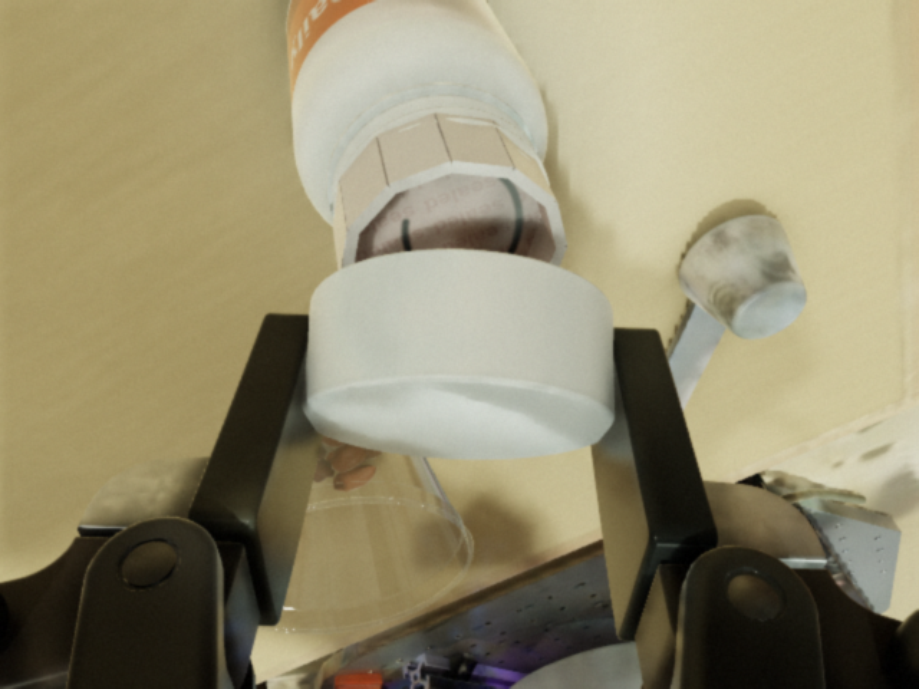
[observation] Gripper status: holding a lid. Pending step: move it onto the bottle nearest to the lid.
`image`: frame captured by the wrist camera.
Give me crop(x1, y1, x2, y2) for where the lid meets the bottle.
crop(170, 0, 730, 560)
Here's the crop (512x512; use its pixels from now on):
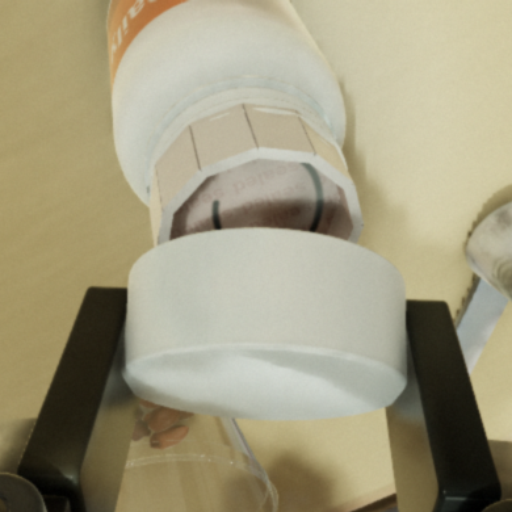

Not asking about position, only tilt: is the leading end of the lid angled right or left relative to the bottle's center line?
Right

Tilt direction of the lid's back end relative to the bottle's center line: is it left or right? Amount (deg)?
Left, 17 deg

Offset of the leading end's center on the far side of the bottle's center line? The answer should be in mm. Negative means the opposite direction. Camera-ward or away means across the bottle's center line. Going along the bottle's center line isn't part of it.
-2

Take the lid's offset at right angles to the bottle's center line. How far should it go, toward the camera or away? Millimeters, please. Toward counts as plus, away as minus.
-2 mm

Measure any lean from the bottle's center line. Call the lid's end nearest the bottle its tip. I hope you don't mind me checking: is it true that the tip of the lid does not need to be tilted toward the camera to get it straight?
Yes

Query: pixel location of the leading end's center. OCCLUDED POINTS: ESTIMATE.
[266, 291]

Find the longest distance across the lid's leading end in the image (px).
276 px

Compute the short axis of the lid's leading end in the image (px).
109 px

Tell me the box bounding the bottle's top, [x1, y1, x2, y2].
[156, 148, 363, 315]

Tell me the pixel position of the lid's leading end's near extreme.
[227, 227]

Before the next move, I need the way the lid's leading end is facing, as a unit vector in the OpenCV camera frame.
[0.04, -0.94, 0.35]

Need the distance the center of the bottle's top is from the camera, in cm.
12.0 cm

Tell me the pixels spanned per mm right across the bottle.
5.5

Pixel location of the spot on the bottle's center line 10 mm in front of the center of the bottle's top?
[272, 277]

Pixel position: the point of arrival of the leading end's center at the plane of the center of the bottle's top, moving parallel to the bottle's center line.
[250, 234]

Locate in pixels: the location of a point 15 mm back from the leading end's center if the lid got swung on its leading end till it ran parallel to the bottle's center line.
[286, 360]
